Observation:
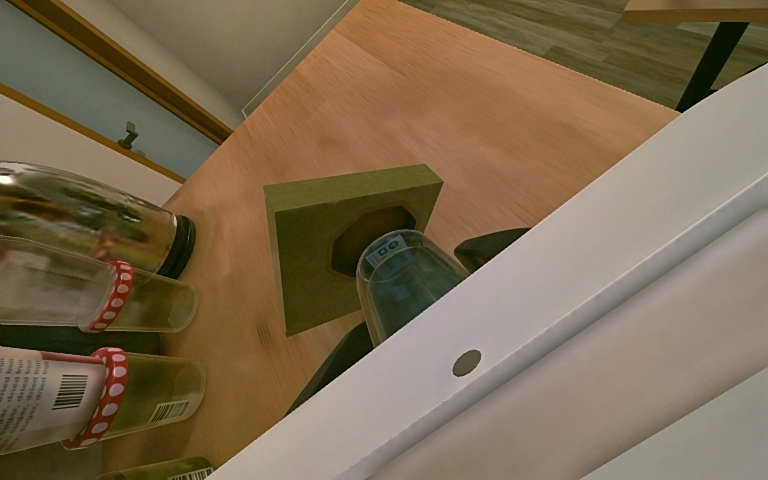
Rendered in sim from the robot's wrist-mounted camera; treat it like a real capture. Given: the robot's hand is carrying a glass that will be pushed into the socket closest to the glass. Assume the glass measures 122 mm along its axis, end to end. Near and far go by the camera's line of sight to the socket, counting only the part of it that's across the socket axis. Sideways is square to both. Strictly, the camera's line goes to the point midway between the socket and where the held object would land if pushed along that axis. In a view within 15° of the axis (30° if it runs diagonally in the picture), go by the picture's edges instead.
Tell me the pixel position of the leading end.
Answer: [390, 257]
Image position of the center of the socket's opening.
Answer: [375, 244]
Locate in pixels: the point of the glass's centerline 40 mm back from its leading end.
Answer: [422, 305]
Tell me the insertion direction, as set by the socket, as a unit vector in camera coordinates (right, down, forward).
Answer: [-0.48, -0.68, 0.56]
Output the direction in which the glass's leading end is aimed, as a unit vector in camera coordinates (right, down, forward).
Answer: [-0.44, -0.64, 0.62]
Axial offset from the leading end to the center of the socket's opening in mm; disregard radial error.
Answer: 4.3 mm
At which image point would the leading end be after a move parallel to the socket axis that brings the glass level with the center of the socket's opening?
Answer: [386, 252]
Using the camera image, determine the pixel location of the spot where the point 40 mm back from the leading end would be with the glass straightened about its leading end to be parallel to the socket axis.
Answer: [424, 306]
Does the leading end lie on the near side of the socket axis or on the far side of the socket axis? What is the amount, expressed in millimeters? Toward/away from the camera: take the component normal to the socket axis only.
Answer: far side, 15.9 mm
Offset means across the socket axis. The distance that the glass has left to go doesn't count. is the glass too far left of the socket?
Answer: no
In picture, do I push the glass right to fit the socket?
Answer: No
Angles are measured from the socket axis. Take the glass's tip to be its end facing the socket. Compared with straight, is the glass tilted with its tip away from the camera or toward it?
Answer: It's tilted with its tip away from the camera.
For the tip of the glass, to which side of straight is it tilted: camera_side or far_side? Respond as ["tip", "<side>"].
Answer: ["tip", "far_side"]
